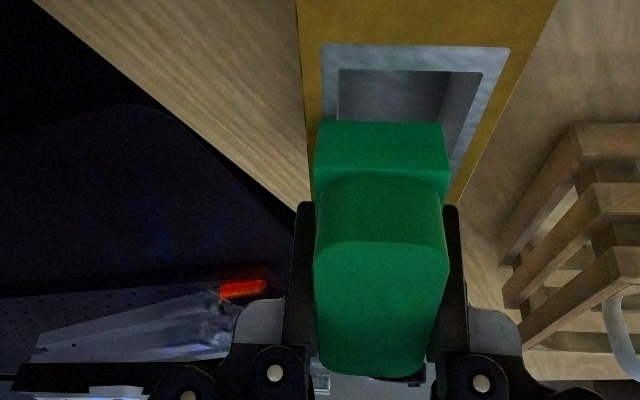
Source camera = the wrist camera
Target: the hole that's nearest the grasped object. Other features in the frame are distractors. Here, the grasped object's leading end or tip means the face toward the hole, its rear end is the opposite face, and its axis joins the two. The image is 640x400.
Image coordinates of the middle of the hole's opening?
(393, 154)

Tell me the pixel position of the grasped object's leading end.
(373, 207)

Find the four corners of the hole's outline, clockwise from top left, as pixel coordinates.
(336, 68), (484, 72), (430, 209), (335, 205)

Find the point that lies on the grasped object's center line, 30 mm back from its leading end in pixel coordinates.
(374, 291)

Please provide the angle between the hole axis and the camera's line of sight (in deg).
55 deg

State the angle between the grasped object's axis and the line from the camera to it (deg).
46 deg

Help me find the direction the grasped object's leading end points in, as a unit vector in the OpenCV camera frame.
[0.08, -0.71, 0.70]

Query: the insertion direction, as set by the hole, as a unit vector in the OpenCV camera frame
[0.06, -0.87, 0.49]

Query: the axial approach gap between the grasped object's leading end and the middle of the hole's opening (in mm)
11 mm

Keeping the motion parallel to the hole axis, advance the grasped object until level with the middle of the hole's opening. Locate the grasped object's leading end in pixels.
(373, 177)

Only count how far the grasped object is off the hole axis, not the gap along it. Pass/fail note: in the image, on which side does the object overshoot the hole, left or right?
Left

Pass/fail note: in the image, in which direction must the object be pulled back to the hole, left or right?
Right

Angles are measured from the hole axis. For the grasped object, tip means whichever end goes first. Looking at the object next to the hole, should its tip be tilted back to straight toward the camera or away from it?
Its tip should be tilted back toward the camera.

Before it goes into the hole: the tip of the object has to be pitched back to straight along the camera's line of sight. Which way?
Toward the lens

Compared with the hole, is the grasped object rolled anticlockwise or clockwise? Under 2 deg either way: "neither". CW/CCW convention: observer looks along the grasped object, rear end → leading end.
neither

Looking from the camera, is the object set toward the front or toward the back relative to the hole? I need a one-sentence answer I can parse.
It is set toward the back.

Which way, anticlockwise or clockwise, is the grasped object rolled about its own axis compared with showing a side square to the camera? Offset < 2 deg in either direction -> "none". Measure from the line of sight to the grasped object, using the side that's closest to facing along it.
Clockwise

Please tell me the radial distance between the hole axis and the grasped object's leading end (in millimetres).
14 mm
